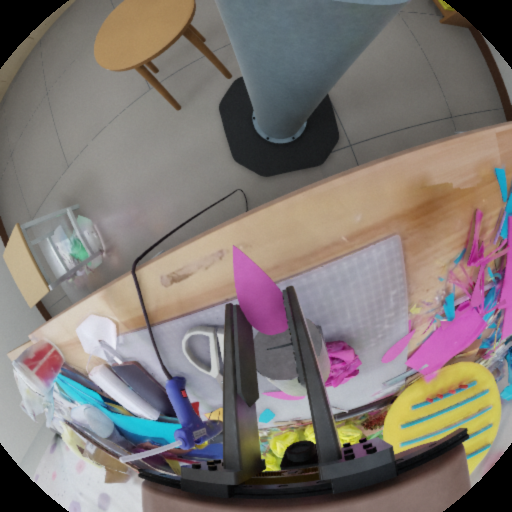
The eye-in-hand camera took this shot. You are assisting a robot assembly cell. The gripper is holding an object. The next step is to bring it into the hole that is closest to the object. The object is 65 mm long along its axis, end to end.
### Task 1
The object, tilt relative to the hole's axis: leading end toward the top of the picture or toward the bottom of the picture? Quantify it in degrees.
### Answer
down, 12°
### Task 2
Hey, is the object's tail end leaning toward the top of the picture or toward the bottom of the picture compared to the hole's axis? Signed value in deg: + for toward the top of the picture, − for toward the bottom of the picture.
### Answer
12
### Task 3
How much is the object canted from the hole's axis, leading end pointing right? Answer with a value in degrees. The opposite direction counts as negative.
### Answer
0
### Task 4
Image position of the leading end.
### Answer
(277,333)
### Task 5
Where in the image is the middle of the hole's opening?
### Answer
(284,345)
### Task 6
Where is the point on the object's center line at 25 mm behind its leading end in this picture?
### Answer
(263,305)
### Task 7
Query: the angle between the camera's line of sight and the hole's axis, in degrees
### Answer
30°
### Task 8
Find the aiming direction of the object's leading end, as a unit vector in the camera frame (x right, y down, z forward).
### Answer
[0.38, 0.83, 0.40]
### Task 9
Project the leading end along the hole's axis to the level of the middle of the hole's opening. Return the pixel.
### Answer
(287,347)
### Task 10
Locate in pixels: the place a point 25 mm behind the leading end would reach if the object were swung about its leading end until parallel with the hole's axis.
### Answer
(263,312)
